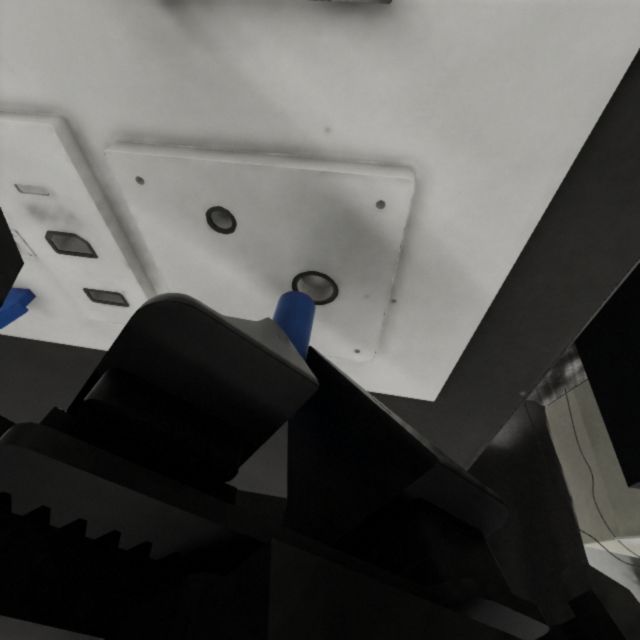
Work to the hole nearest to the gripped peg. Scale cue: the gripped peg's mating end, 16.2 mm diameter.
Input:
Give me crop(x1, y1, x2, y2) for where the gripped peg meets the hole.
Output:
crop(230, 230, 380, 380)
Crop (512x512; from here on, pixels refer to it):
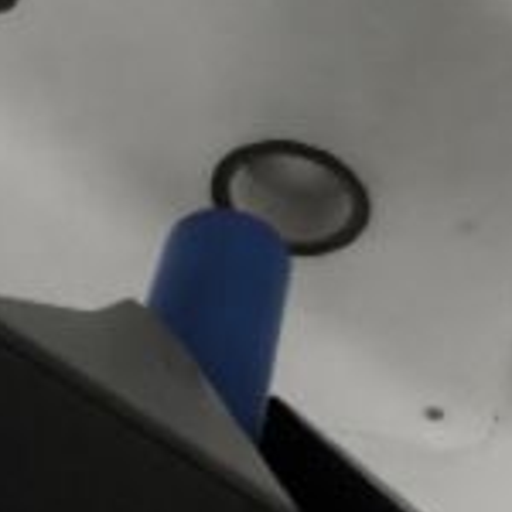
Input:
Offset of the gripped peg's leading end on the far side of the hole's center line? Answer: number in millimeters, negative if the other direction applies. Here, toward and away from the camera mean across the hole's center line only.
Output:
-3.7
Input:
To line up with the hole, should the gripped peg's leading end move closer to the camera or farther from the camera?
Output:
Farther
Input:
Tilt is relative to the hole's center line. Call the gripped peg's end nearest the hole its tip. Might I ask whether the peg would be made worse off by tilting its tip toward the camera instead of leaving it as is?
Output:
No
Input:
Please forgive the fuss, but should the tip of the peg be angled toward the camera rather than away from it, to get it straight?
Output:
Yes
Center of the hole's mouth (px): (289, 201)
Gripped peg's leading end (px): (228, 258)
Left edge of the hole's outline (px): (229, 184)
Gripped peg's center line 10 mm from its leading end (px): (214, 311)
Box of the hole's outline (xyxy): [228, 154, 351, 244]
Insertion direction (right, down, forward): [0.17, -0.76, 0.63]
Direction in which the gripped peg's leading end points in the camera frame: [0.11, -0.64, 0.76]
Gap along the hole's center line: 15.8 mm
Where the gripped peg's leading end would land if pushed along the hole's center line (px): (253, 170)
